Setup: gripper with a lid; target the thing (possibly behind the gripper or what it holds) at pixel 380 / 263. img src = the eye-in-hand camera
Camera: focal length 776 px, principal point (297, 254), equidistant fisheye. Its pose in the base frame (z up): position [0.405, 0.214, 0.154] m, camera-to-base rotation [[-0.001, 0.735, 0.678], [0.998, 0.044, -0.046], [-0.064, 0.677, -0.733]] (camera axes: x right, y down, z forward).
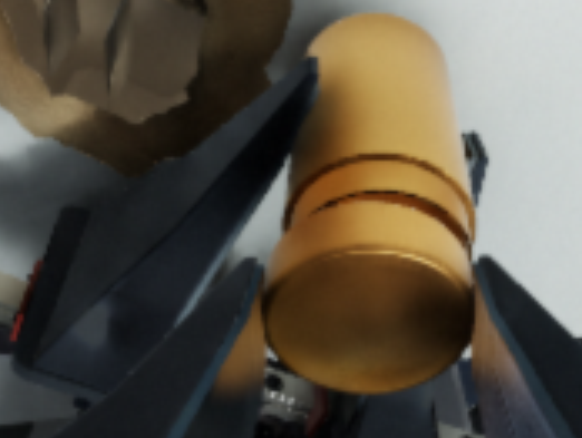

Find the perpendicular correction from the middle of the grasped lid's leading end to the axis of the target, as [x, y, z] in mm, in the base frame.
[-1.6, 1.8, 0.0]
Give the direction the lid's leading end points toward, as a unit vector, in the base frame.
[0.03, -0.01, -1.00]
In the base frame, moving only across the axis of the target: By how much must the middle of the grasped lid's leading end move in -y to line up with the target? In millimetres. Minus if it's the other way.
-1.8
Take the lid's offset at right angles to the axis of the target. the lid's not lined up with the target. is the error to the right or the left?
to the left
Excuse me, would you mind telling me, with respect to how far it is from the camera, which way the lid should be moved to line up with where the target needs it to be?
Nearer the camera
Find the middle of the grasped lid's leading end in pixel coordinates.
(368, 283)
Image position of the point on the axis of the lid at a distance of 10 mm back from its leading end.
(368, 327)
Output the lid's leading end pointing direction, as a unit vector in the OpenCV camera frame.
[0.06, -0.65, 0.75]
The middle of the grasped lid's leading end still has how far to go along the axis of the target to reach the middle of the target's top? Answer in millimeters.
3.1 mm
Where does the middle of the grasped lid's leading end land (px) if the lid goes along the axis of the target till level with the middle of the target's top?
(368, 270)
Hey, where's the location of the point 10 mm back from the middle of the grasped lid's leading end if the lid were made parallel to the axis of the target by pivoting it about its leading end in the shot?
(368, 329)
